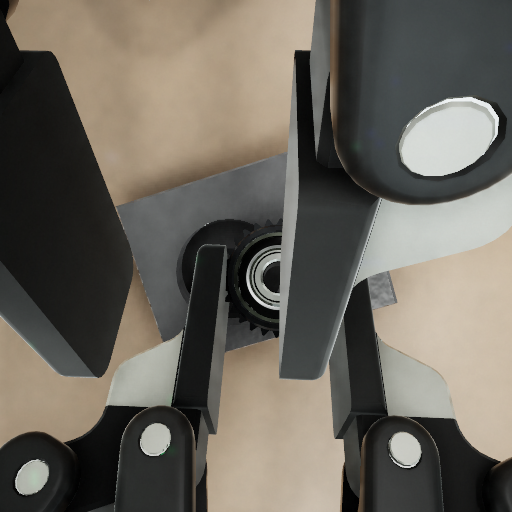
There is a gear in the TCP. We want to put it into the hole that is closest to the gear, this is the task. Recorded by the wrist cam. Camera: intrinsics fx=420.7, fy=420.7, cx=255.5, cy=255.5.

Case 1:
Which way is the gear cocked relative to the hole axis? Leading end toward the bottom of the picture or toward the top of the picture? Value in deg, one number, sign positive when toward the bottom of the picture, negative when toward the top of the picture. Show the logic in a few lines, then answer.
Leading end at [277, 279]
10 mm back along its center line: [278, 277]
If it were straight, that would be at [278, 287]
The difference has a component of 9.9 px toward the top of the picture
At about 4.04 px/mm, that's 9.9 / 4.04 = 2.5 mm
Its rear end leans asin(2.5 / 10) = 14° that way, so its leading end points toward the bottom of the picture
=> 14
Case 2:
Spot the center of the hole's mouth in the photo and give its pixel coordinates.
[229, 273]
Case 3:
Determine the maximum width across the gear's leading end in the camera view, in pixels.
107
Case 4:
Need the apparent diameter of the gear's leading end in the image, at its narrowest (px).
106
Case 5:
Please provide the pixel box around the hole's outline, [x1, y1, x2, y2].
[176, 219, 283, 325]
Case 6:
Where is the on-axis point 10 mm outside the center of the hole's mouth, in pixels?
[226, 279]
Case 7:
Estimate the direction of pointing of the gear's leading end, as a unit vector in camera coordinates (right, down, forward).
[0.03, 0.12, 0.99]
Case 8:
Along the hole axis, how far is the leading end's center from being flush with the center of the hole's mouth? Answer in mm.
Hard to tell from nearly end-on: probably 0 to 11 mm. A look from the side would settle it.
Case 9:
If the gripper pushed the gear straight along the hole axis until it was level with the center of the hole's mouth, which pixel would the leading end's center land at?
[277, 276]
